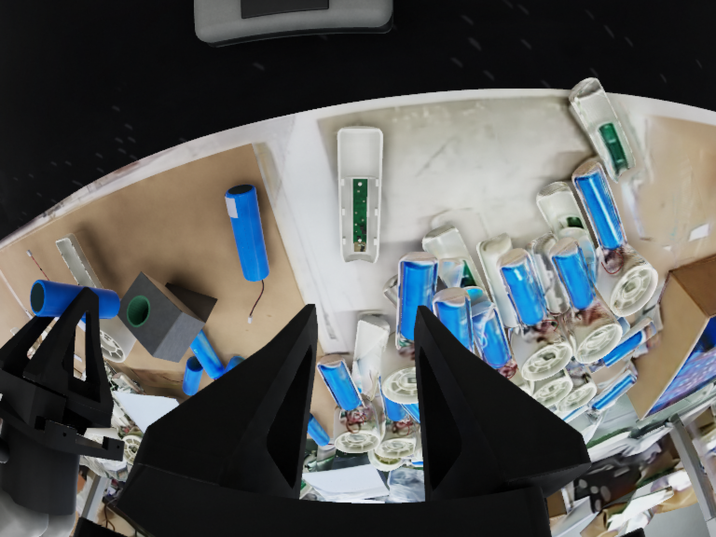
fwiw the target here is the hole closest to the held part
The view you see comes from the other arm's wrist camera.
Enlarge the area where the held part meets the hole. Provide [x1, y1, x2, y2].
[30, 190, 170, 330]
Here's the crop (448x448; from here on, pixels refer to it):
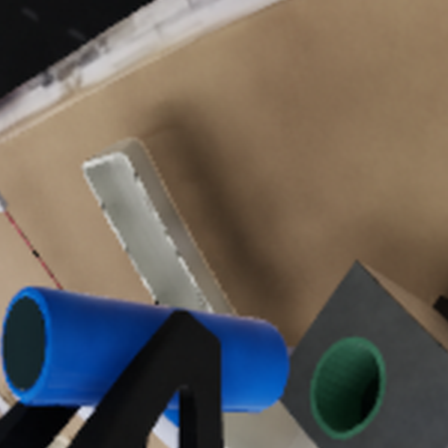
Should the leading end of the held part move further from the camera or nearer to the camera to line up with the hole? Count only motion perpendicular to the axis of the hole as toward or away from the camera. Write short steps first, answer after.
Leading end at (261, 366), hole at (346, 387)
Gap along the axis ≈ 26.7 mm
Pushed straight in, it lands at (324, 394)
Its miss has a component of 18.4 px further from the camera
Scale that way ≈ 2.69 px/mm
Offset = 18.4 / 2.69 = 6.8 mm
=> nearer
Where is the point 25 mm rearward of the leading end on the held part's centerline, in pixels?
(190, 360)
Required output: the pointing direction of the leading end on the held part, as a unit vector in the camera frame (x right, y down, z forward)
[0.02, 0.14, 0.99]
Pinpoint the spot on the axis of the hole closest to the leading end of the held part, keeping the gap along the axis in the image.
(283, 358)
